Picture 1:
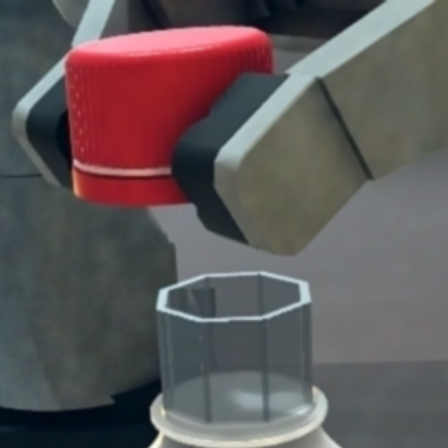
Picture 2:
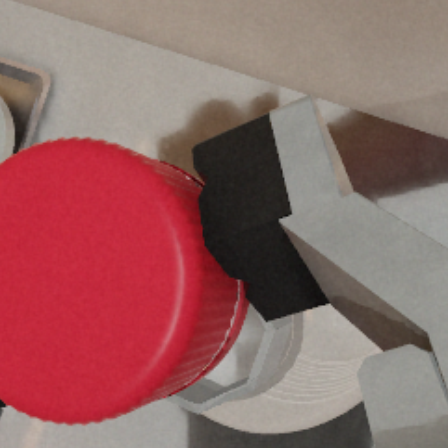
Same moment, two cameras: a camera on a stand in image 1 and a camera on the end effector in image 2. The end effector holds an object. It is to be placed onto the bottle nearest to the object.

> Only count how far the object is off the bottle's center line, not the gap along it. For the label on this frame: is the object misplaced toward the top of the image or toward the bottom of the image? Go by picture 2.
Top
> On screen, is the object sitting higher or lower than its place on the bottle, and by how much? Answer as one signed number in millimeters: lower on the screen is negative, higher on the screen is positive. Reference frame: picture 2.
+8.9 mm
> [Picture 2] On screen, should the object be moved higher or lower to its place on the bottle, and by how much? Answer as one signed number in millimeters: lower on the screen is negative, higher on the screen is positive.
-8.9 mm
